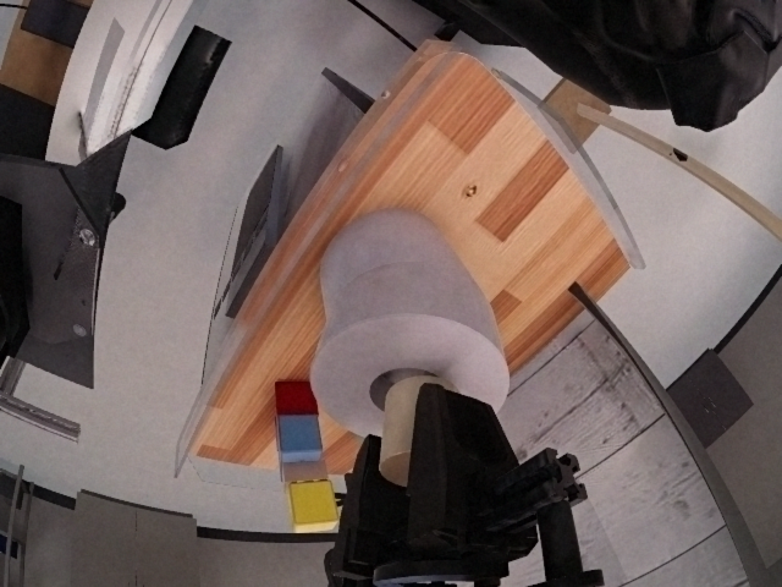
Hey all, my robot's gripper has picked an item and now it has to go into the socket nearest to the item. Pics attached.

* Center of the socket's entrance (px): x=408, y=395
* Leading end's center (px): x=423, y=400
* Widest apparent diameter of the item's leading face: 75 px
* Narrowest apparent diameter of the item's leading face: 47 px
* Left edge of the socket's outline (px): x=369, y=393
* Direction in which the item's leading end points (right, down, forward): [0.06, -0.55, 0.83]
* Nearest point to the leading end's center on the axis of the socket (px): x=408, y=403
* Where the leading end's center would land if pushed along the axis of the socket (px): x=423, y=391
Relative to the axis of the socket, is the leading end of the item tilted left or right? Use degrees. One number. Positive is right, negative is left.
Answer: -0.7
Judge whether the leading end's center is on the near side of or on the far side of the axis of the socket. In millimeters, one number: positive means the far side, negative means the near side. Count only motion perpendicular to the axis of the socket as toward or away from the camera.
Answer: -2.4
